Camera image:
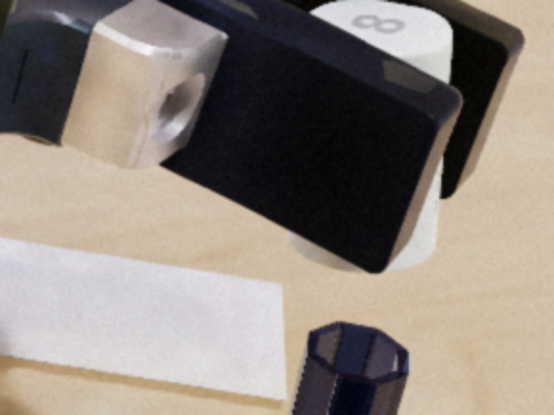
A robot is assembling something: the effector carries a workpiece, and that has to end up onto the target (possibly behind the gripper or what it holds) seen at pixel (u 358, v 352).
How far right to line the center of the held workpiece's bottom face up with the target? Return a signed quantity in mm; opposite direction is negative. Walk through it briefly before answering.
Leading end at (361, 240), target at (358, 352)
Gap along the axis ≈ 15.3 mm
Pushed straight on, it lands at (333, 344)
Its miss has a component of 26.3 px left
Scale that way ≈ 8.1 px/mm
Offset = 26.3 / 8.1 = 3.2 mm
So: 3.2

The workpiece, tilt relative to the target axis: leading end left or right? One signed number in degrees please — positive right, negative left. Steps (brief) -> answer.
Leading end at (361, 240)
20 mm back along its center line: (373, 85)
If it were straight, that would be at (399, 94)
The difference has a component of 27.4 px left
At about 8.67 px/mm, that's 27.4 / 8.67 = 3.2 mm
Its tail end leans asin(3.2 / 20) = 9° that way, so its leading end points right
So: 9

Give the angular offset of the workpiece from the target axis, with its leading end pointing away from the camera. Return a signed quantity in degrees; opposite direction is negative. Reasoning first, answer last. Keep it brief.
If it were straight, the workpiece would be seen about 60° from end-on
It's seen about 63° from end-on
Its tail end leans 63 - 60 = 3° farther from the camera, so its leading end points closer to the camera
So: -3

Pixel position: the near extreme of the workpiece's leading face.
(351, 273)

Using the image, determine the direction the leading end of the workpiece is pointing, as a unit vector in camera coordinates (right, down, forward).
[-0.04, 0.85, 0.52]

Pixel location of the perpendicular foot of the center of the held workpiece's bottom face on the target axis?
(387, 248)
